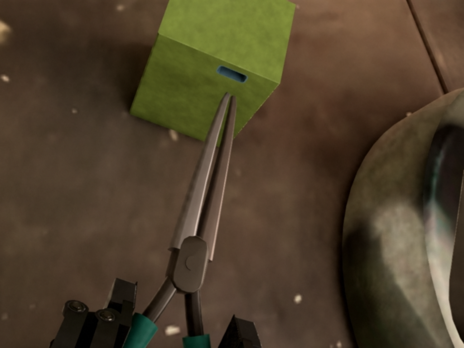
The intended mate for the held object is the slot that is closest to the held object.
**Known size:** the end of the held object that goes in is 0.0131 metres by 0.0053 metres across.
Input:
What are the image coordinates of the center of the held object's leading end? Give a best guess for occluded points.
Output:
(230, 95)

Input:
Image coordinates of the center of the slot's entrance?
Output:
(232, 74)

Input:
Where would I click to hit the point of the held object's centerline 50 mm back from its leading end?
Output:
(207, 187)

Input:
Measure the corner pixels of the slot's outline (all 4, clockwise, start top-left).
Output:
(220, 65), (247, 76), (243, 83), (216, 72)

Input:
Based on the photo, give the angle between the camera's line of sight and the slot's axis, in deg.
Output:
53 deg

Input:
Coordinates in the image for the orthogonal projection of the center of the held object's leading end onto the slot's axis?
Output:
(229, 84)

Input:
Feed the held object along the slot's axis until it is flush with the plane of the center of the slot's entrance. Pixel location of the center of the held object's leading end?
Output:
(233, 84)

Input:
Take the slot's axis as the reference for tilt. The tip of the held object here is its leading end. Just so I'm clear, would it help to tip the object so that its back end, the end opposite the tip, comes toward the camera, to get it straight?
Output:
Yes

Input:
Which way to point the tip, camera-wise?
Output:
Away from the camera.

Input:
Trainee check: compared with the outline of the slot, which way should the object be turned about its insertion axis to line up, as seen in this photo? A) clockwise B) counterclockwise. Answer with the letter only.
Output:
B

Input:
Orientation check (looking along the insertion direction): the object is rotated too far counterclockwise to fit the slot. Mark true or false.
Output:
False

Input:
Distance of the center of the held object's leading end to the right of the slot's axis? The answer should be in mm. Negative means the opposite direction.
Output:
1.8

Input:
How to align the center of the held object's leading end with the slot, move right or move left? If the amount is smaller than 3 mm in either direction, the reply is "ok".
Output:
ok

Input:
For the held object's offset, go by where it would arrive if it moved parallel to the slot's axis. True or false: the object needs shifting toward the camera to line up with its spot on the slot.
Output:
True
